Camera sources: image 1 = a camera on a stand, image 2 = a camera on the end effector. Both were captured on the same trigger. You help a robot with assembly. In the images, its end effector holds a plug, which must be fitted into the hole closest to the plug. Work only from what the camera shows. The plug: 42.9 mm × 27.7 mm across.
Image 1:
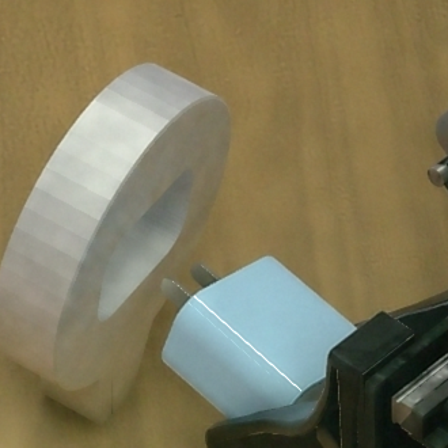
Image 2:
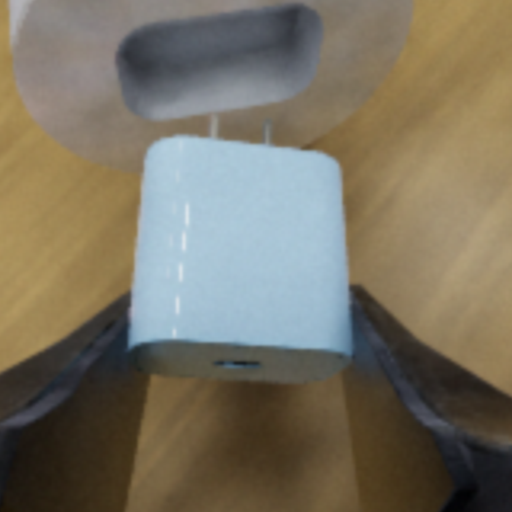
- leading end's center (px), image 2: (240, 117)
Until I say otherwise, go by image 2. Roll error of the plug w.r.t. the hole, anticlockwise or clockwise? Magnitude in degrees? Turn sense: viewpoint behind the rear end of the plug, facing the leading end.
clockwise, 10°
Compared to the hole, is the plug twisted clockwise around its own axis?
yes
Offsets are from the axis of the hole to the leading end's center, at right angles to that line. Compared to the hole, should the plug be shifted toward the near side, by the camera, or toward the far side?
Toward the near side, 7.7 mm.
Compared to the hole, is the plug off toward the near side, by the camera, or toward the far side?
Toward the far side, 7.7 mm.
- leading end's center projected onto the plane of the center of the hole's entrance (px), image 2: (231, 85)
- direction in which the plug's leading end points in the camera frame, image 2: [0.01, -0.88, 0.48]
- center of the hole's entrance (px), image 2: (221, 66)
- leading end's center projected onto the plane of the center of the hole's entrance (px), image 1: (147, 257)
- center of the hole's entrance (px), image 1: (146, 244)
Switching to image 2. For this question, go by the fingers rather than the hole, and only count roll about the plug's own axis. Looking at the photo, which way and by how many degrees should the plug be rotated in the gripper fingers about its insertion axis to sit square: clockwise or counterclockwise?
counterclockwise, 14°
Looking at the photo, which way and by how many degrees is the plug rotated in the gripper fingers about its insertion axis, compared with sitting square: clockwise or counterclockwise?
clockwise, 14°
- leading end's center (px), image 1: (178, 273)
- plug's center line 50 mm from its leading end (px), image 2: (238, 322)
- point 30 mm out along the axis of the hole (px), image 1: (236, 293)
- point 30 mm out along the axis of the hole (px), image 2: (250, 170)
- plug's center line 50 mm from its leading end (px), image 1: (304, 383)
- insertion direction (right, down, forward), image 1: [-0.85, -0.44, 0.29]
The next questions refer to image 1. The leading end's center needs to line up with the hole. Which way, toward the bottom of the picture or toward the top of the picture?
up
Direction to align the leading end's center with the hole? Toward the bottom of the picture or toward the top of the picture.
up
